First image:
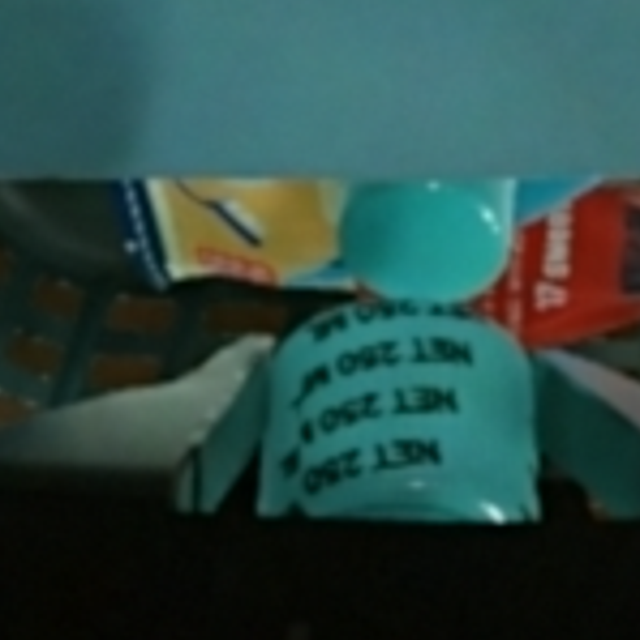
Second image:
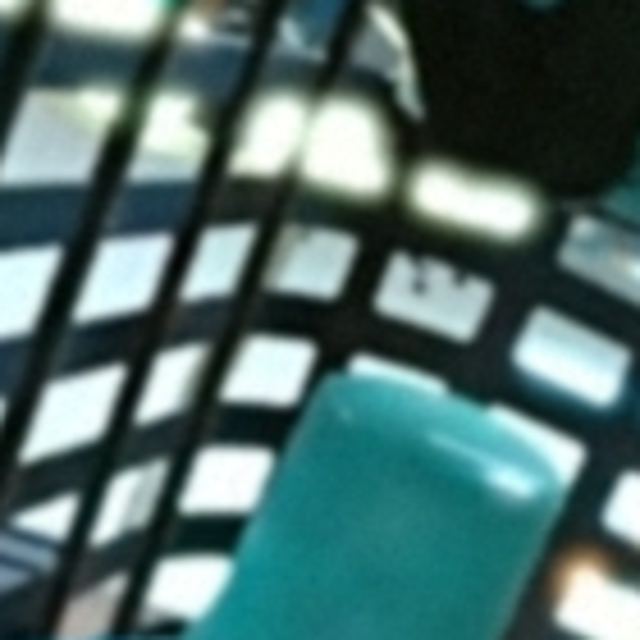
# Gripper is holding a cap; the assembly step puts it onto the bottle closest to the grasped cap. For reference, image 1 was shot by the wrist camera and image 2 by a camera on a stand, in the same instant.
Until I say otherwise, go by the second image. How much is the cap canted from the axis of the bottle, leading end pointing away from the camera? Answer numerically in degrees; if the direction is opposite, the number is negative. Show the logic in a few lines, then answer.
If it were straight, the cap would be seen about 84° from end-on
It's seen about 89° from end-on
Its tail end leans 89 - 84 = 5° farther from the camera, so its leading end points closer to the camera
=> -5

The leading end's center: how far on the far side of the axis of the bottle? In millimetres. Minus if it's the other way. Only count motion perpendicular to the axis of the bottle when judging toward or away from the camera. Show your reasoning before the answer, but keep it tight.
The second image: leading end at [562, 188], bottle at [449, 427]
The first image: leading end at [400, 381], bottle at [421, 249]
Let g be the gap along the axis, d the offset away from the second image's camera, and s the offset to the right in the second image
s ≈ 0.0 mm
In the second image it looks 23.2 mm out along the axis: 0.97 g + 0.26 d = 23.2
In the first image it looks -0.6 mm across the axis (right is positive): 0.95 d + 0.31 s = -0.6
Solving: g = 24.1 mm, d = -0.6 mm
=> -0.6
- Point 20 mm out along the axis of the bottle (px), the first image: [407, 356]
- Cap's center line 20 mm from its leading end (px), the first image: [398, 509]
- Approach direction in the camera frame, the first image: [0.18, -0.57, 0.80]
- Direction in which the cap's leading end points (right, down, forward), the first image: [0.09, -0.56, 0.82]
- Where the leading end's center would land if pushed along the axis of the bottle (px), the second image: [448, 429]
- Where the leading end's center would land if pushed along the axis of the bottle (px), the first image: [417, 249]
